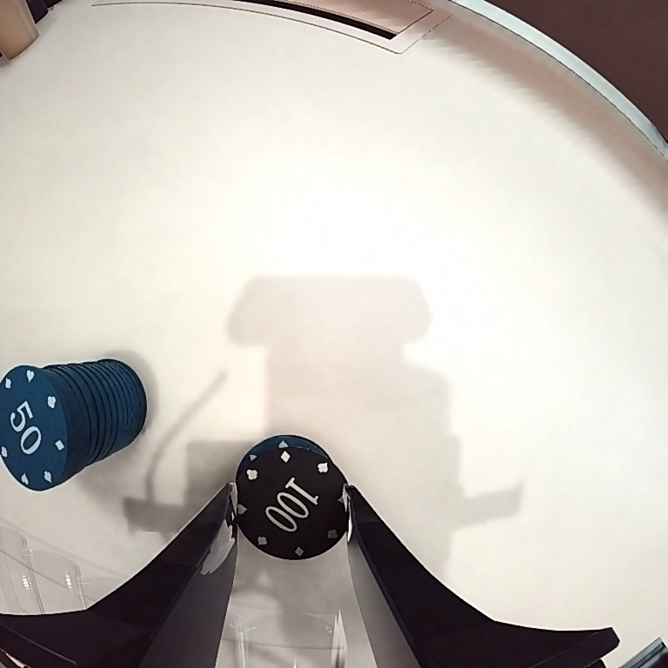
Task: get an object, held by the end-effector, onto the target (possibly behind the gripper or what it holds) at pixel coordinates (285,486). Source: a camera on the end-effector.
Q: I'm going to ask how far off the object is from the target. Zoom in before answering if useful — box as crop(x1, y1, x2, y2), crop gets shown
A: crop(210, 400, 400, 590)
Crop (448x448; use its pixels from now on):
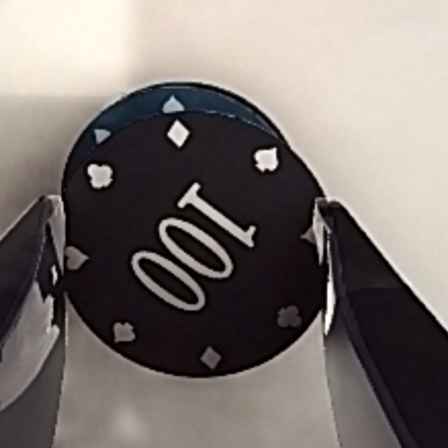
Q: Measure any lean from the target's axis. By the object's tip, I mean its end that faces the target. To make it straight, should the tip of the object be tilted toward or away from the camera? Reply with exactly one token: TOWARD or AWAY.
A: TOWARD
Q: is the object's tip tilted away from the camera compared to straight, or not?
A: yes
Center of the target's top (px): [179, 205]
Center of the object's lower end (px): [195, 245]
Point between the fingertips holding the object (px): [194, 236]
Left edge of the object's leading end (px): [61, 211]
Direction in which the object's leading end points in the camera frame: [-0.06, 0.29, 0.95]
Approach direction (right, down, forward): [-0.07, 0.16, 0.98]
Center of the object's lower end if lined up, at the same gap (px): [170, 240]
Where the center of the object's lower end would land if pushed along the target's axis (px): [201, 209]
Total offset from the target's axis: 0.3 cm
